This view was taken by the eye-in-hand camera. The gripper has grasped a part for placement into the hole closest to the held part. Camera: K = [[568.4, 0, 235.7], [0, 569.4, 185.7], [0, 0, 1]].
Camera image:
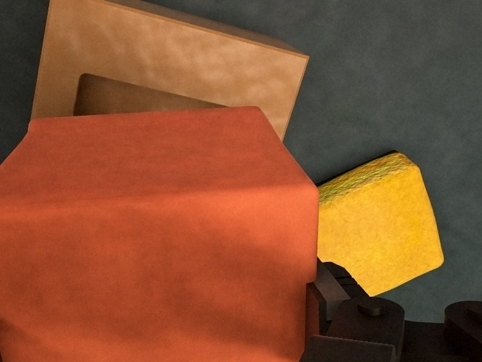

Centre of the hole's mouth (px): (151, 175)
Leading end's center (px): (156, 214)
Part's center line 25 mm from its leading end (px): (156, 250)
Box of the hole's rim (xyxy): [47, 71, 255, 262]
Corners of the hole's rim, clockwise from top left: (78, 71), (255, 112), (211, 262), (47, 236)
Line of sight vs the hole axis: 21°
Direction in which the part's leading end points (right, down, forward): [-0.13, -0.37, 0.92]
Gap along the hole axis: 59 mm
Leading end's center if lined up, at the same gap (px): (160, 239)
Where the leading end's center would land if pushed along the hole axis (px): (147, 154)
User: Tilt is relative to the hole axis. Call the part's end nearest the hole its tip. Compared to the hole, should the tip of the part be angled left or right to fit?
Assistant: Left.
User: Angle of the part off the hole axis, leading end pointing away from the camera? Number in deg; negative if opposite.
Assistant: 1
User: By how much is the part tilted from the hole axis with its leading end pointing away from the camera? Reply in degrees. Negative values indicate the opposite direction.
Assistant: 1
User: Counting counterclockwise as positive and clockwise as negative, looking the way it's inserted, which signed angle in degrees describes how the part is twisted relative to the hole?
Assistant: 17°
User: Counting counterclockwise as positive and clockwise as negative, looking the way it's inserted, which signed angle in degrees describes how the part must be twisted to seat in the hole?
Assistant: -17°
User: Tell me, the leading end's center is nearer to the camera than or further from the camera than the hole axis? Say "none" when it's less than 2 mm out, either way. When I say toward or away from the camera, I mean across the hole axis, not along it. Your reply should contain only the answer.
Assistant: Nearer
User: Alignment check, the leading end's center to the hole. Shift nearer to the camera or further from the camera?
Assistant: Further
